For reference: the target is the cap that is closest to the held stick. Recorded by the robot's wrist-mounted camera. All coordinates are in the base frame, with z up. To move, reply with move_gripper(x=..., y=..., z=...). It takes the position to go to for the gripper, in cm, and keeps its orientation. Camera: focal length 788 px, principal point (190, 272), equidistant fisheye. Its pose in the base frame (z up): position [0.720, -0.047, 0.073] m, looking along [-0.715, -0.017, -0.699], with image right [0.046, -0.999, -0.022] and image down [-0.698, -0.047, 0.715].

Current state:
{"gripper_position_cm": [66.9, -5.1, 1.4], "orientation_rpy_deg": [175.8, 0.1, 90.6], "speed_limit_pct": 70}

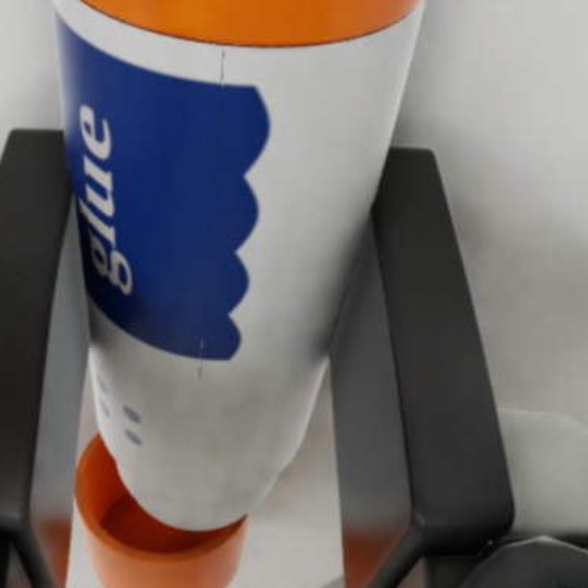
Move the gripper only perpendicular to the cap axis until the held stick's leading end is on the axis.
move_gripper(x=66.9, y=-4.6, z=1.4)
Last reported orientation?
[175.8, 0.1, 90.6]
